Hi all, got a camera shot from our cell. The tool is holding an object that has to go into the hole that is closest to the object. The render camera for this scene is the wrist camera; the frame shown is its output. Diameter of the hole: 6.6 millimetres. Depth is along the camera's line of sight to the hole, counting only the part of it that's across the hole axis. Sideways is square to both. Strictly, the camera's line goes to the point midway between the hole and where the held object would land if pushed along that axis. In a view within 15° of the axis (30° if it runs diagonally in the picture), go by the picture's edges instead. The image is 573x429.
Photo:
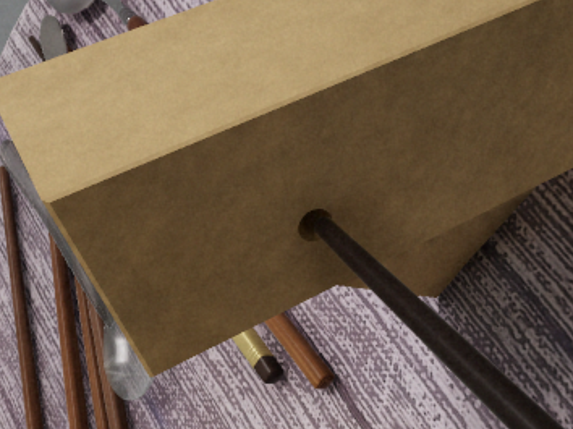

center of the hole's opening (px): [315, 225]
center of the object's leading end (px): [320, 224]
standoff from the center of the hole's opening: 1.3 mm
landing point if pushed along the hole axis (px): [317, 220]

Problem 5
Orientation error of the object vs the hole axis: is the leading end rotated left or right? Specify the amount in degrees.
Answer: left, 3°

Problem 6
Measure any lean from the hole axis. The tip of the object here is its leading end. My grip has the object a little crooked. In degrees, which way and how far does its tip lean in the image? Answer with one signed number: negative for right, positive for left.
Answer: 3°
